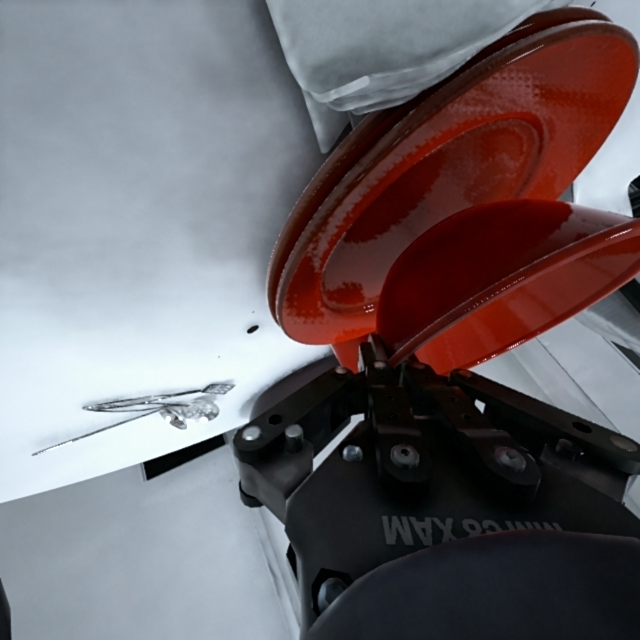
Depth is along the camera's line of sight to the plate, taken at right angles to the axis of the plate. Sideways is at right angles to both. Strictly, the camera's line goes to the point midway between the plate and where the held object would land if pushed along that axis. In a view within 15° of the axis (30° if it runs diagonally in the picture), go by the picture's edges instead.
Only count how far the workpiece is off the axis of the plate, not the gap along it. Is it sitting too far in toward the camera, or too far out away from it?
Too far in toward the camera
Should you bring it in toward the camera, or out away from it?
Out away from it
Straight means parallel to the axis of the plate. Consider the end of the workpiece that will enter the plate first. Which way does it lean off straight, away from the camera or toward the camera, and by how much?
Away from the camera, 9°
